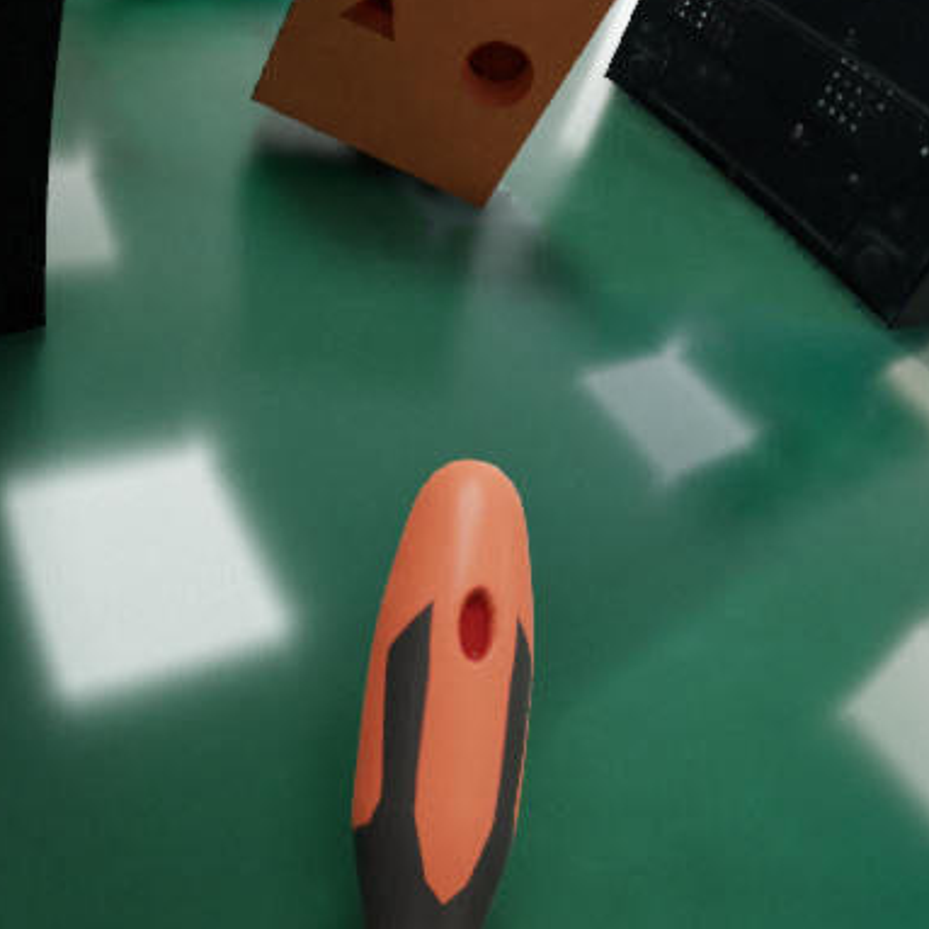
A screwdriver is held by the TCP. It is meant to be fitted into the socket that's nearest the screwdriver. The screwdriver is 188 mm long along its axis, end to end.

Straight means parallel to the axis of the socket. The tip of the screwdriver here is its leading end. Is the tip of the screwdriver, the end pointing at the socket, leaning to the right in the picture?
Yes

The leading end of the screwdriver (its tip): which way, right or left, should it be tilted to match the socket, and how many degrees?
Left, 3.8°

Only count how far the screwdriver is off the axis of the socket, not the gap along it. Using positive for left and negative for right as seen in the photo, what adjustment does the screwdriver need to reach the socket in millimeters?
-2.5 mm

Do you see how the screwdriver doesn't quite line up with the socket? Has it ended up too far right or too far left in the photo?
It's ended up too far left.

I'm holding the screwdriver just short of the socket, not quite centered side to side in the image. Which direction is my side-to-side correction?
Rightward.

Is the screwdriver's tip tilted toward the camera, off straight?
Yes.

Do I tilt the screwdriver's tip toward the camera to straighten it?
No.

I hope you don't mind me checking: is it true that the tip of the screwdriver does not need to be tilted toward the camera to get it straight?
Yes
